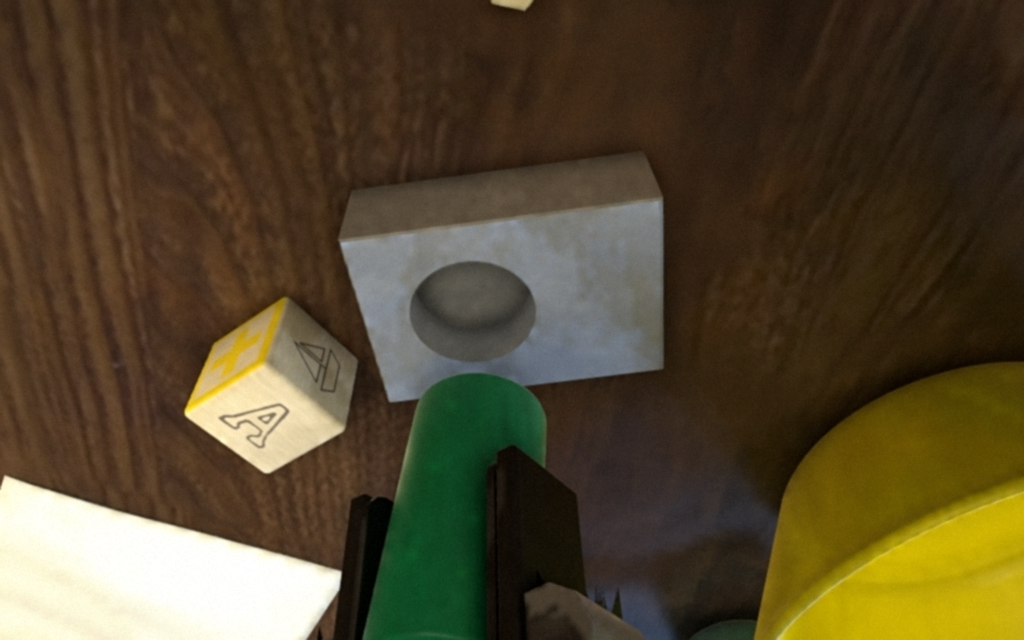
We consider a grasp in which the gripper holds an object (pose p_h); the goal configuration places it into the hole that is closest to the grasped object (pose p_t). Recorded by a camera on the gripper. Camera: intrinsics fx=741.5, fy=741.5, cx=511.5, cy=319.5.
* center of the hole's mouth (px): (473, 314)
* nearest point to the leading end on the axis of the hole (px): (473, 383)
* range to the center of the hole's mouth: 18.0 cm

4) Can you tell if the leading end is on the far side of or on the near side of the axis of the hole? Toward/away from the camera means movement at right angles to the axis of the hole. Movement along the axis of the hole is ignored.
far side

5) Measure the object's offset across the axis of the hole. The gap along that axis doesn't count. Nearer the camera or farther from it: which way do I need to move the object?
Nearer the camera.

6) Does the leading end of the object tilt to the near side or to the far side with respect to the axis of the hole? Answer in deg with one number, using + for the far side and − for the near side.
-1
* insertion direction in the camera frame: [-0.04, -0.61, 0.79]
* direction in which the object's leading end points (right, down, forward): [0.06, -0.62, 0.78]

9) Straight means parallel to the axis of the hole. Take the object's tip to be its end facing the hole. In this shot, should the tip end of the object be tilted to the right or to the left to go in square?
It should be tilted to the left.

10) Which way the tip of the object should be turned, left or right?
It should be turned to the left.
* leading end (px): (481, 418)
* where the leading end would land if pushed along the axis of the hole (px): (480, 347)
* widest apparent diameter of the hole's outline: 126 px
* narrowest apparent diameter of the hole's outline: 100 px
